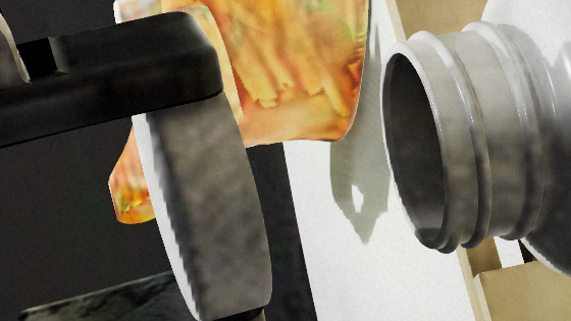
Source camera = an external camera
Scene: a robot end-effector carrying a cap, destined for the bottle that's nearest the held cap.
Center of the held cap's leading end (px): x=231, y=181
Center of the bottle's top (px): x=411, y=147
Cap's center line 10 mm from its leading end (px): x=169, y=197
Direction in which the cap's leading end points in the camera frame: [0.93, -0.27, 0.26]
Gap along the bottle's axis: 31.3 mm
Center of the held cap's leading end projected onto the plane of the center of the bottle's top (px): x=418, y=146
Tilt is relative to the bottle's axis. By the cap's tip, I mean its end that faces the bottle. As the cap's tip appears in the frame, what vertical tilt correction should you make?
Tip tilted down
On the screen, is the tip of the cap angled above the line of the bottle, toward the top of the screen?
Yes
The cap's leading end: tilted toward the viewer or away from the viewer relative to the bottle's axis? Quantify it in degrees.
2° away
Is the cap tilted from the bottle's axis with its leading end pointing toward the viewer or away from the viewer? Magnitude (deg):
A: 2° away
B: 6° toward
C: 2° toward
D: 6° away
A
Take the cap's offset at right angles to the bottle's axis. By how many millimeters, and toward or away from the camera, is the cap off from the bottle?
4.2 mm toward the camera.
